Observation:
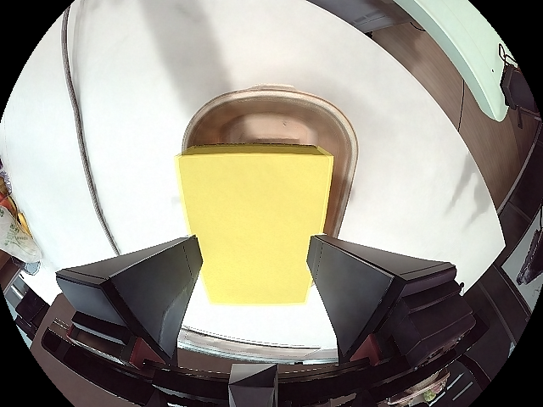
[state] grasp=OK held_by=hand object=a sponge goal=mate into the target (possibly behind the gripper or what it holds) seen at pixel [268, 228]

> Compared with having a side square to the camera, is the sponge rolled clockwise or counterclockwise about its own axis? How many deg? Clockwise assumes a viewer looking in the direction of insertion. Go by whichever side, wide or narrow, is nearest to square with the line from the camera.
3° counterclockwise

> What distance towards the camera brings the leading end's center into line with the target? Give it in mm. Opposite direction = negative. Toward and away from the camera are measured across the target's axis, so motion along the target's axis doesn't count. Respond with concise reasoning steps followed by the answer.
Leading end at x=257, y=221, target at x=268, y=228
Gap along the axis ≈ 7.6 mm
Pushed straight in, it lands at x=257, y=214
Its miss has a component of 13.2 px towards the camera
Scale that way ≈ 1.12 px/mm
Offset = 13.2 / 1.12 = 11.8 mm
So: -11.8

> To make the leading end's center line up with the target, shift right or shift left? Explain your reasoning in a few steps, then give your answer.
Leading end at x=257, y=221, target at x=268, y=228
Gap along the axis ≈ 7.6 mm
Pushed straight in, it lands at x=257, y=214
Its miss has a component of 11.4 px left
Scale that way ≈ 1.39 px/mm
Offset = 11.4 / 1.39 = 8.2 mm
So: right

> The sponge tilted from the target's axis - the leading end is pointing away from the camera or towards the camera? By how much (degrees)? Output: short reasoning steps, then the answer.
Leading end at x=257, y=221
30 mm back along its center line: x=255, y=250
If it were straight, that would be at x=255, y=253
The difference has a component of 2.9 px towards the camera
At about 1.29 px/mm, that's 2.9 / 1.29 = 2.2 mm
Its back end leans asin(2.2 / 30) = 4° that way, so its leading end points away from the camera
So: 4° away
